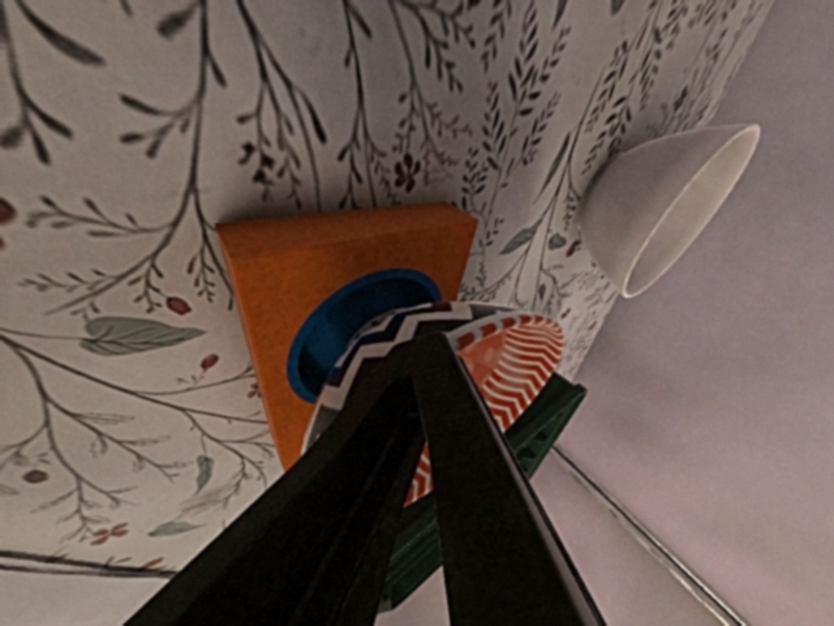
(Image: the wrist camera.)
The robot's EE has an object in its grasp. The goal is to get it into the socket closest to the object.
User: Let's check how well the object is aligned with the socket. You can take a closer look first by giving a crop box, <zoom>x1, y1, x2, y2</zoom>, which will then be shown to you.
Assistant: <zoom>220, 170, 540, 490</zoom>
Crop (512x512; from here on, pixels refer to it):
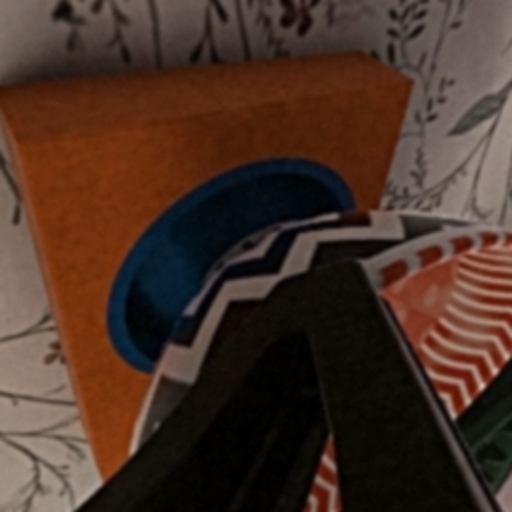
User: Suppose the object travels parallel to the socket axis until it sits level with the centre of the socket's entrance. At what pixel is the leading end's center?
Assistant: (263, 276)
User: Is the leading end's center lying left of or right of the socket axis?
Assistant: right
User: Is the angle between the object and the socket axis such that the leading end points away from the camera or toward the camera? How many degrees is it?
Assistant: 0 degrees
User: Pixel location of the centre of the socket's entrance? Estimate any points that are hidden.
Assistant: (248, 278)
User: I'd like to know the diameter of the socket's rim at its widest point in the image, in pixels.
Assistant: 252 px
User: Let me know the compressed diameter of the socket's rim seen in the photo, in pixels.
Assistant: 152 px
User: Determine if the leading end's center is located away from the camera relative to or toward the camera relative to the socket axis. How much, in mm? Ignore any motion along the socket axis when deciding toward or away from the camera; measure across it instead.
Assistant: away, 4.0 mm
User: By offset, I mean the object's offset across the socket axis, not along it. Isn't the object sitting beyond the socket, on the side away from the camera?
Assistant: Yes
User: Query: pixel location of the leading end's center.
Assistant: (269, 283)
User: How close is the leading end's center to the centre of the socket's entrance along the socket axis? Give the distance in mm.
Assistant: 3.4 mm
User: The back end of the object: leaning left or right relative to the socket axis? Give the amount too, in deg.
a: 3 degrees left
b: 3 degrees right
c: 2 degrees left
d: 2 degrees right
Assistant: a
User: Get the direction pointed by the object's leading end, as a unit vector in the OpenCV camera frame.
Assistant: [-0.53, -0.61, 0.59]
